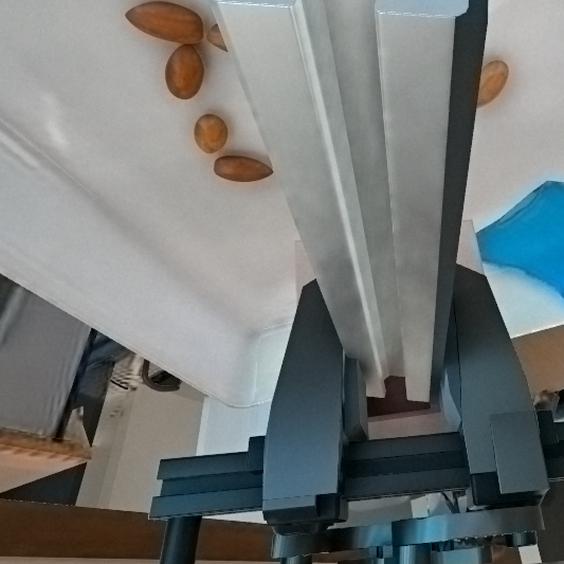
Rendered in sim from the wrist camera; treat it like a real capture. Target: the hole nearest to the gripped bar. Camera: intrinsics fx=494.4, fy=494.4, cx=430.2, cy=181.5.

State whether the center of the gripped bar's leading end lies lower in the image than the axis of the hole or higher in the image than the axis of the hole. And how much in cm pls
0.0 cm
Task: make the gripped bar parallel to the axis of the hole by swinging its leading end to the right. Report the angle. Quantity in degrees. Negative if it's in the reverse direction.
-2
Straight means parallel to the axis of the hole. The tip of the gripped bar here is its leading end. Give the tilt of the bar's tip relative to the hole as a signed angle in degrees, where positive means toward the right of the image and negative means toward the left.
+2°
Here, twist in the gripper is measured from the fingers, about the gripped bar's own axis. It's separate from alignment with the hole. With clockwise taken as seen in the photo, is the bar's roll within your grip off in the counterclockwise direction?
No
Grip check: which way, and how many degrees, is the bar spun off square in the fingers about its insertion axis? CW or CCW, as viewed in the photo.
CW 10°
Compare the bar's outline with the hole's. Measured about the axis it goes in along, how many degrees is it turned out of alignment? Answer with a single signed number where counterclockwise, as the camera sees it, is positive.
-14 degrees
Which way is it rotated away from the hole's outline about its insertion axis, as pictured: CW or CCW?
CW
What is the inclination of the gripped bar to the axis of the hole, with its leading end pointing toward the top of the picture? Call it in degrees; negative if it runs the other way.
-6
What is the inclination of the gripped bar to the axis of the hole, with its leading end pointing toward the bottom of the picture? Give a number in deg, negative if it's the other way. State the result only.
+6
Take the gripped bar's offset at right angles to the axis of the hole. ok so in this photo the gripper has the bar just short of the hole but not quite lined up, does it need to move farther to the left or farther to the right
farther to the left
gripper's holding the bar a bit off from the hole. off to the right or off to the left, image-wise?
to the right
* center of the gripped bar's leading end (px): (402, 361)
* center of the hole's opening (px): (390, 372)
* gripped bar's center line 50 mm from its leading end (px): (396, 288)
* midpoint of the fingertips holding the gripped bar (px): (397, 292)
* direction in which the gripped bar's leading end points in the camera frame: [-0.02, 0.59, 0.81]
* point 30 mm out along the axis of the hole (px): (387, 351)
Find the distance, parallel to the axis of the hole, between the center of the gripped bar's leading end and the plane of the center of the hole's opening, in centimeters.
Hard to tell when looking along the axis: about 1.3 to 3 cm. A side view would help.
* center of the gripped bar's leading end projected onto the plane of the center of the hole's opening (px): (402, 371)
